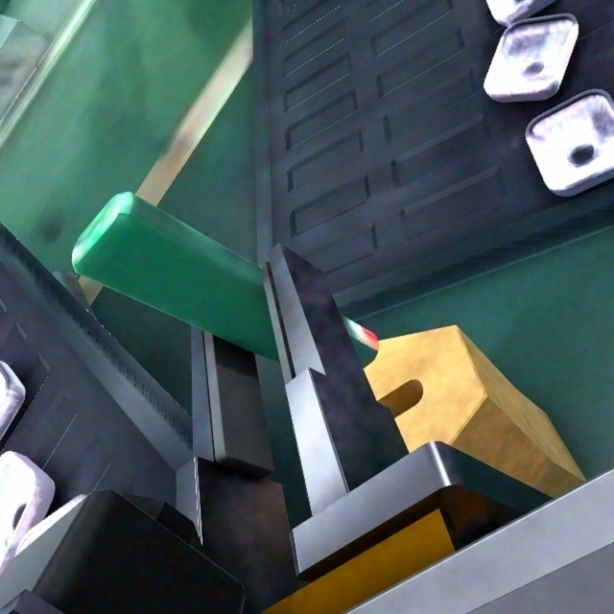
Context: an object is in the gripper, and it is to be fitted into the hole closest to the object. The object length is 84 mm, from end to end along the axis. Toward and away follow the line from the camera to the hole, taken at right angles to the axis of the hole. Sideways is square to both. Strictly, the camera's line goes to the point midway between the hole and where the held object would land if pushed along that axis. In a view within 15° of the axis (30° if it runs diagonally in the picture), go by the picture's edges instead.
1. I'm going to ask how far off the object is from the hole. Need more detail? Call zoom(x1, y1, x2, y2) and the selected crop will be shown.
zoom(130, 110, 460, 440)
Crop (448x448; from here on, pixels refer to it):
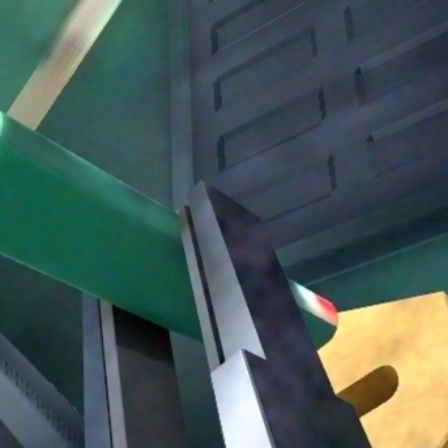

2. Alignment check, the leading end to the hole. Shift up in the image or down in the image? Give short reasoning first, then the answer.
Leading end at (304, 341), hole at (358, 398)
Gap along the axis ≈ 21.7 mm
Pushed straight in, it lands at (363, 392)
Its miss has a component of 7.3 px up in the image
Scale that way ≈ 4.38 px/mm
Offset = 7.3 / 4.38 = 1.7 mm
Final answer: down

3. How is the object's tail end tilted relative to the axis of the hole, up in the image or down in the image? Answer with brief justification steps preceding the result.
Leading end at (304, 341)
50 mm back along its center line: (126, 250)
If it were straight, that would be at (136, 194)
The difference has a component of 48.0 px down in the image
At about 5.54 px/mm, that's 48.0 / 5.54 = 8.7 mm
Its tail end leans asin(8.7 / 50) = 10° that way, so its leading end points up in the image
Final answer: down

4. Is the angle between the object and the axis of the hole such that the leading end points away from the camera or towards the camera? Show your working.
If it were straight, the object would be seen about 55° from end-on
It's seen about 44° from end-on
Its tail end leans 55 - 44 = 11° towards the camera, so its leading end points away from the camera
Final answer: away
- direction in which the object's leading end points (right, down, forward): [0.67, 0.38, 0.64]
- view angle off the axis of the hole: 50 degrees
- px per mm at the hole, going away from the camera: 2.9
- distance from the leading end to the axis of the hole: 1.7 mm
